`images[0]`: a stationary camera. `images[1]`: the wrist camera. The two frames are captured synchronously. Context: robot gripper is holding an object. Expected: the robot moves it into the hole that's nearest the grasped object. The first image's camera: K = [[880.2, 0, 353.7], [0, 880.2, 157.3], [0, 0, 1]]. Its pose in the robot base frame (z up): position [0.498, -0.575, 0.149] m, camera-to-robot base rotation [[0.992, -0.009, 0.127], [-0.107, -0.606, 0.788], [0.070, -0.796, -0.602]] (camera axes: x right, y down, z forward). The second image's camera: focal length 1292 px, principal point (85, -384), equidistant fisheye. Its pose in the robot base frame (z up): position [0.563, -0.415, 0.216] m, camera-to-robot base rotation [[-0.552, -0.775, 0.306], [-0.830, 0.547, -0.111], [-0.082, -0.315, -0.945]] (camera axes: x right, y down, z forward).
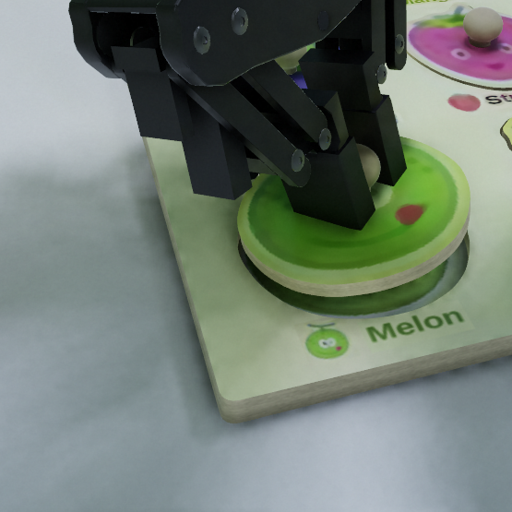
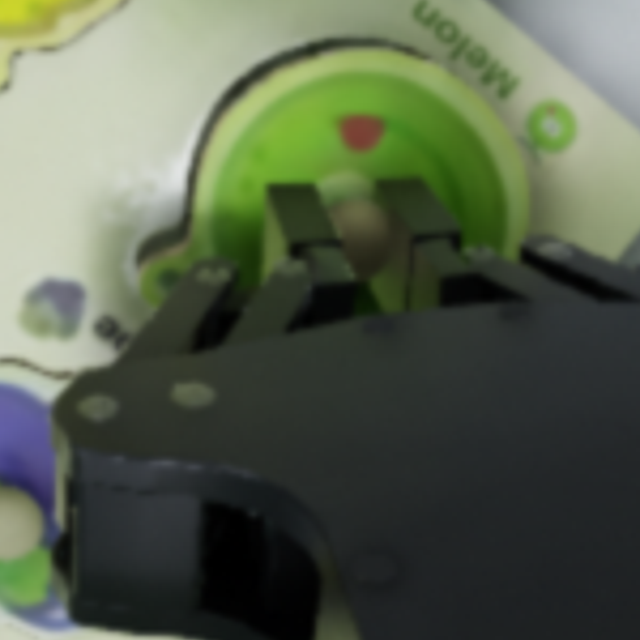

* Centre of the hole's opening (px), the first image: (345, 220)
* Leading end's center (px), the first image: (344, 198)
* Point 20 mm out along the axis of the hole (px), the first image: (350, 154)
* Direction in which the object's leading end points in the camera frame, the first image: [0.10, 0.77, 0.63]
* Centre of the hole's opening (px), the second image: (330, 233)
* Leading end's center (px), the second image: (334, 244)
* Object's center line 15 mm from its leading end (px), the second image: (356, 273)
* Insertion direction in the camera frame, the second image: [0.08, 0.32, 0.95]
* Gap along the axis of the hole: 7 mm
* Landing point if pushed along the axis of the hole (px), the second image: (329, 238)
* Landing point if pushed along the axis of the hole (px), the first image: (342, 218)
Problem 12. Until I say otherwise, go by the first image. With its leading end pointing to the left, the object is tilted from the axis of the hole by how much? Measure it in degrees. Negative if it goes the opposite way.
-10
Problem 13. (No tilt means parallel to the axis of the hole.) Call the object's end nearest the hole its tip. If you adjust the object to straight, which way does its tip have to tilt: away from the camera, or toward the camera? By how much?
Toward the camera, 2 degrees
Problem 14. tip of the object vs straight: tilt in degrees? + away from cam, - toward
+2°
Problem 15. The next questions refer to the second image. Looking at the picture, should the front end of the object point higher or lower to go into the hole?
lower
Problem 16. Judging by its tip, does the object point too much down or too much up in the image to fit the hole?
up
